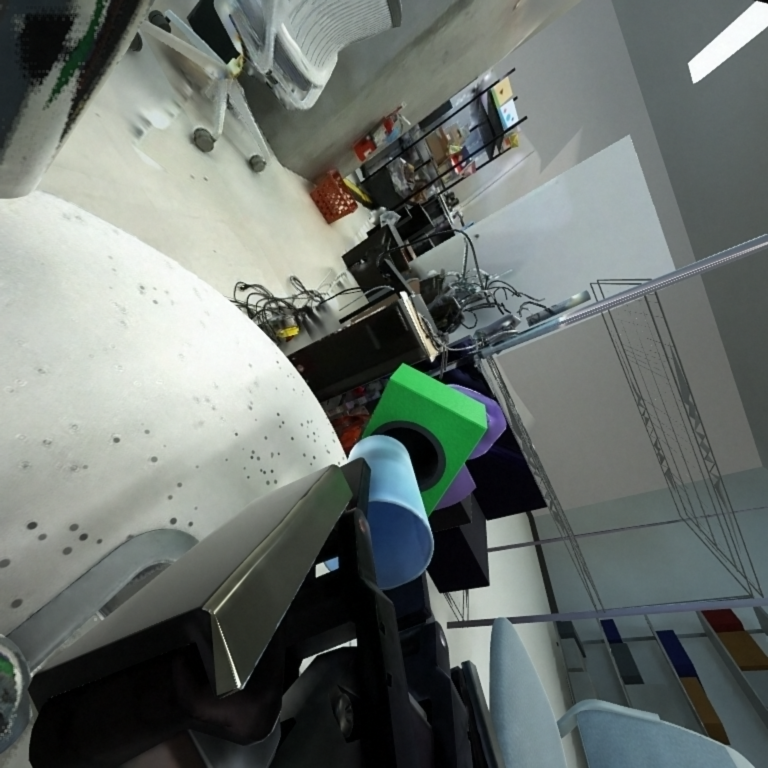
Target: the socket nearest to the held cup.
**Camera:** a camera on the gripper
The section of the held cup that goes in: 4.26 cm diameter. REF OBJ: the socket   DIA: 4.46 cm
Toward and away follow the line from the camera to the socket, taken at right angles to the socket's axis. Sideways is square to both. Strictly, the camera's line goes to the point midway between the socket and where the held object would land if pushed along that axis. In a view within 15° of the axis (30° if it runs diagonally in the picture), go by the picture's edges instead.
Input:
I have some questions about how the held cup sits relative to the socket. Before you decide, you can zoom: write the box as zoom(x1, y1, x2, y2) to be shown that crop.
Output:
zoom(240, 340, 490, 590)
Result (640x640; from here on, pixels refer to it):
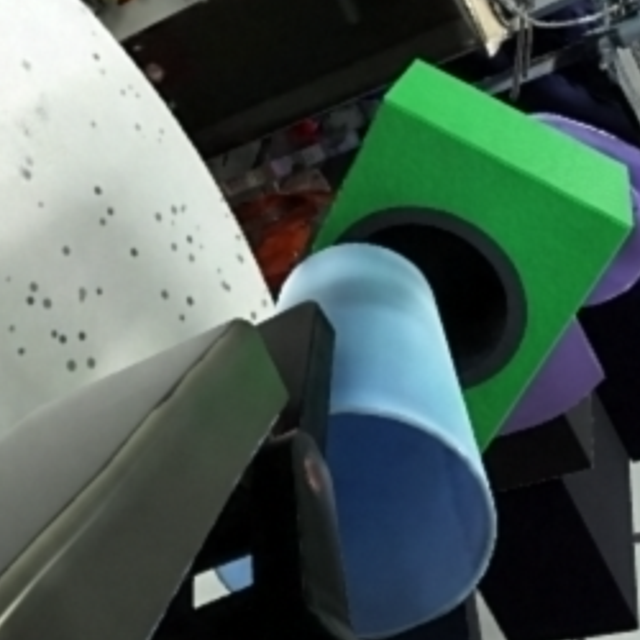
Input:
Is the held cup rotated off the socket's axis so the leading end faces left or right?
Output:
left
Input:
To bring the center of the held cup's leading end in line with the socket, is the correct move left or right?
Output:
right
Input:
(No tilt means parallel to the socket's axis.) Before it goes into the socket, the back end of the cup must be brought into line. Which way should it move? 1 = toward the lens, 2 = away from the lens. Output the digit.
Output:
2
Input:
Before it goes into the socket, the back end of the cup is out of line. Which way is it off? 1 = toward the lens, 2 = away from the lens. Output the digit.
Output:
1
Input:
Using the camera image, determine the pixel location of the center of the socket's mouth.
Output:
x=420, y=302
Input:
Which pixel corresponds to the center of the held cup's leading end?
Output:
x=356, y=312
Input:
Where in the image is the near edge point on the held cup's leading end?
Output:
x=384, y=245
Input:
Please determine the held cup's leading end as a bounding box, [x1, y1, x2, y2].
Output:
[278, 241, 435, 379]
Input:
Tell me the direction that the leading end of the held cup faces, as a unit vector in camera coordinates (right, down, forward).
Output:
[0.01, -0.30, 0.95]
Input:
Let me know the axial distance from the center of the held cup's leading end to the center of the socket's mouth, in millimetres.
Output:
15.0
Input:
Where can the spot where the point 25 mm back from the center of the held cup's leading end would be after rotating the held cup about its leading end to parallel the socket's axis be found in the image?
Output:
x=324, y=374
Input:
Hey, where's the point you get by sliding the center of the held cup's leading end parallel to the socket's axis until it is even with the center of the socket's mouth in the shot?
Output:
x=372, y=281
